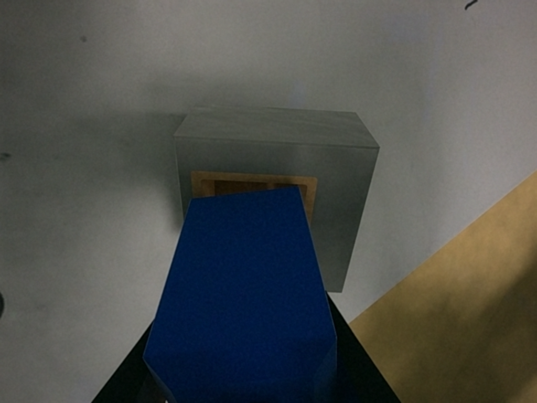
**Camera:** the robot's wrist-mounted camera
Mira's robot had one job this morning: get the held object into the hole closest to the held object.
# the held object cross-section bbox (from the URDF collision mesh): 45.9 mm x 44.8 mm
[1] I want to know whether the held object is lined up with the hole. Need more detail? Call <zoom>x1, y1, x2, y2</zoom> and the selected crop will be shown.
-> <zoom>50, 73, 380, 403</zoom>
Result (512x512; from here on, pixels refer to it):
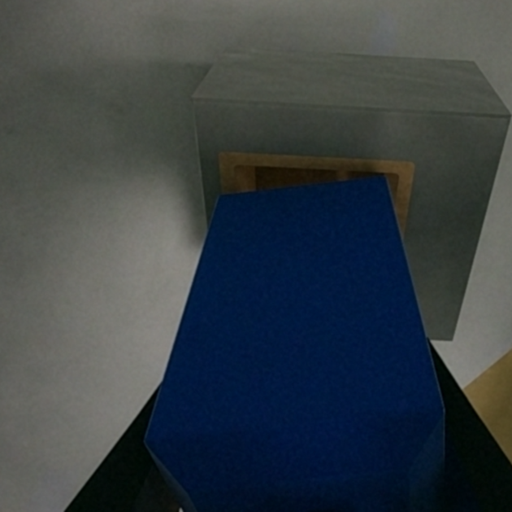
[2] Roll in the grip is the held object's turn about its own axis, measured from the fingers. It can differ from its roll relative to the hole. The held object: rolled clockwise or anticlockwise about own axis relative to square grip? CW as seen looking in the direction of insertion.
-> anticlockwise
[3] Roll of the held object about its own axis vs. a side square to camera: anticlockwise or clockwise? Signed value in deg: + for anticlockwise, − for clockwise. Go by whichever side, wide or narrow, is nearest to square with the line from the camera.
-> 8
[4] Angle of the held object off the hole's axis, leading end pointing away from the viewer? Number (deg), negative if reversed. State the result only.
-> 1
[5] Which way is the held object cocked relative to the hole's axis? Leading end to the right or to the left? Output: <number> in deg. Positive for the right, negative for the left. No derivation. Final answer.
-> -3
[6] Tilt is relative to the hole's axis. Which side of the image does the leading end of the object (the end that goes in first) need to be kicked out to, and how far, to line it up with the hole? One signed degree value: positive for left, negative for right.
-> -3°
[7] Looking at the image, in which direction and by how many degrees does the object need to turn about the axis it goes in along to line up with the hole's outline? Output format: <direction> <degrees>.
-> clockwise 9
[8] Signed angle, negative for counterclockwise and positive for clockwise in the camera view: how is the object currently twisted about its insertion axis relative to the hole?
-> -9°
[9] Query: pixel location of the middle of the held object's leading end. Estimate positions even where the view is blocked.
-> (312, 250)
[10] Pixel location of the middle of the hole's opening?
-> (314, 234)
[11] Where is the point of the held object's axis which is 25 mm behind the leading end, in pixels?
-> (312, 312)
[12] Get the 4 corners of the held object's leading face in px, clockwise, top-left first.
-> (216, 194), (386, 174), (394, 297), (250, 313)
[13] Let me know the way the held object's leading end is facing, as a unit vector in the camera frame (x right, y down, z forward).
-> [-0.04, -0.54, 0.84]
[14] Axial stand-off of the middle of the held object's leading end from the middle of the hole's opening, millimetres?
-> 8 mm
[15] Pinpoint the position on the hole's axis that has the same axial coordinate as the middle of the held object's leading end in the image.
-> (313, 250)
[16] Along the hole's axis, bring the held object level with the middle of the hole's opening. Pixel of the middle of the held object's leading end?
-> (314, 233)
